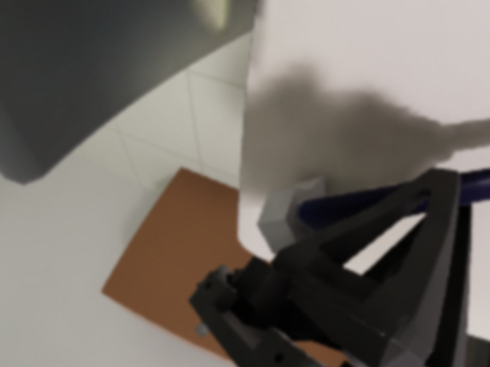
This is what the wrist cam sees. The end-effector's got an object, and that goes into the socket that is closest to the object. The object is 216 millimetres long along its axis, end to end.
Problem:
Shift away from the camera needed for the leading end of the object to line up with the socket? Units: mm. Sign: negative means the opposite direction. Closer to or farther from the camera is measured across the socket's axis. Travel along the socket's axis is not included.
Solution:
7.3
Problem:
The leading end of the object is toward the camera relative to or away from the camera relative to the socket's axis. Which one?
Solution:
toward
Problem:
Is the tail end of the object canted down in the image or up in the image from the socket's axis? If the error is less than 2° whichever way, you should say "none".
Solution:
none
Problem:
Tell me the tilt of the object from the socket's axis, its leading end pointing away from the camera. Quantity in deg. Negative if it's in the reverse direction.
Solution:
-4
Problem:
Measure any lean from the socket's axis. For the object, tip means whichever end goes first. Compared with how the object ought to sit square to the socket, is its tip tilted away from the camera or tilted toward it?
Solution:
Toward it
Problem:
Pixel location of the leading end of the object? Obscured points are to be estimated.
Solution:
(304, 219)
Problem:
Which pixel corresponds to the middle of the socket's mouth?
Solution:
(311, 219)
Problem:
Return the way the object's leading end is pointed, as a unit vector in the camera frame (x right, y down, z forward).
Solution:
[-0.78, 0.15, 0.60]
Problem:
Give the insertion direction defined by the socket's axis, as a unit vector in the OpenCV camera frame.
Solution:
[-0.74, 0.14, 0.66]
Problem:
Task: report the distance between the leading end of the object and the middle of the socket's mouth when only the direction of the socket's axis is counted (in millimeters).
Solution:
1.2 mm
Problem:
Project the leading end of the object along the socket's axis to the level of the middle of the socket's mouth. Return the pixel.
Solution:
(302, 219)
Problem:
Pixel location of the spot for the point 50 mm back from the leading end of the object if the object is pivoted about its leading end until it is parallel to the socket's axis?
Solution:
(378, 205)
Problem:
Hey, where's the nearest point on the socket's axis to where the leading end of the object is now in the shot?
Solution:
(312, 218)
